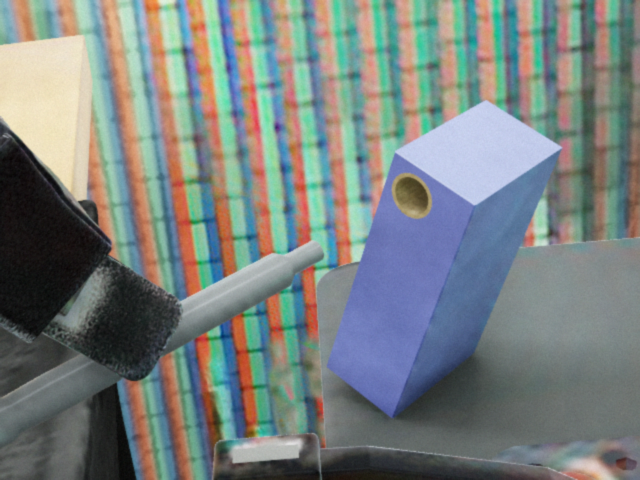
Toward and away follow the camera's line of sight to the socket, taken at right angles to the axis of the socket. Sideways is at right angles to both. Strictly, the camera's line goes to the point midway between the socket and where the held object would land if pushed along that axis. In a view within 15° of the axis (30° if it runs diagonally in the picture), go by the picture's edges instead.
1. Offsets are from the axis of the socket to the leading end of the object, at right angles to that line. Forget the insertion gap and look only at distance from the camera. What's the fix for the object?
Move it toward the camera.
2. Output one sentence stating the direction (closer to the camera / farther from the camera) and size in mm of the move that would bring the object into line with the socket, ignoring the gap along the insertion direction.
Move it 10 mm closer to the camera.
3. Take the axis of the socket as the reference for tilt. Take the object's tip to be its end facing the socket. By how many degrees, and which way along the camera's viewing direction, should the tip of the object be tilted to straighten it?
9° away from the camera
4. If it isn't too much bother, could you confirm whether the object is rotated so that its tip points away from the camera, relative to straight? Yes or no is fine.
No
